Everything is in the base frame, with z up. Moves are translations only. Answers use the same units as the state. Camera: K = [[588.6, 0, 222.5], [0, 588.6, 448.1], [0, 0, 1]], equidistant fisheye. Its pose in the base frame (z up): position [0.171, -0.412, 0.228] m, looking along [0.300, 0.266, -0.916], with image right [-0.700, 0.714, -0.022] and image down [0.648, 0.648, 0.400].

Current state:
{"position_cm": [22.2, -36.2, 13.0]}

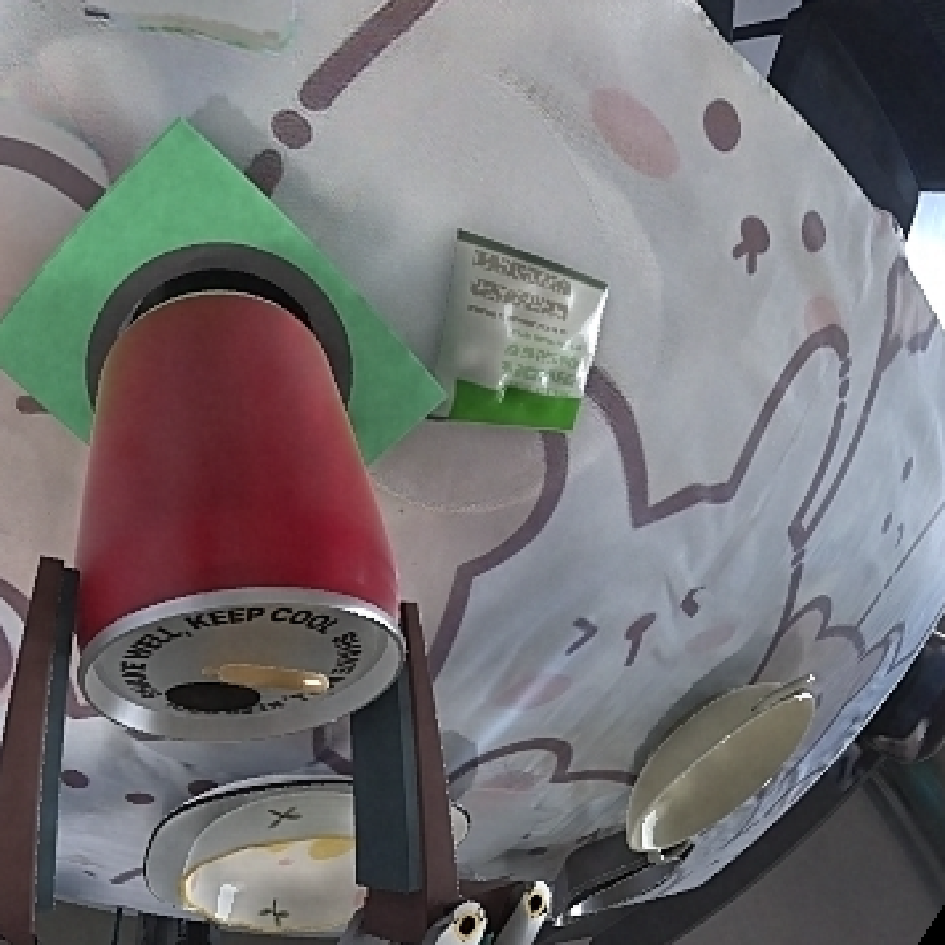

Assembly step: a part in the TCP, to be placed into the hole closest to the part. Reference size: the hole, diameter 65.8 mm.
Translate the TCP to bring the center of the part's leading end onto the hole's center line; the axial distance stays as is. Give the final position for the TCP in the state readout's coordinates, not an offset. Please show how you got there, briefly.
Now at [22.2, -36.2, 13.0]
Move by [0.0, 0.1, 0.0]
x: 22.2 + 0.0 = 22.2
y: -36.2 + 0.1 = -36.1
z: 13.0 + 0.0 = 13.0
Answer: [22.2, -36.1, 13.0]
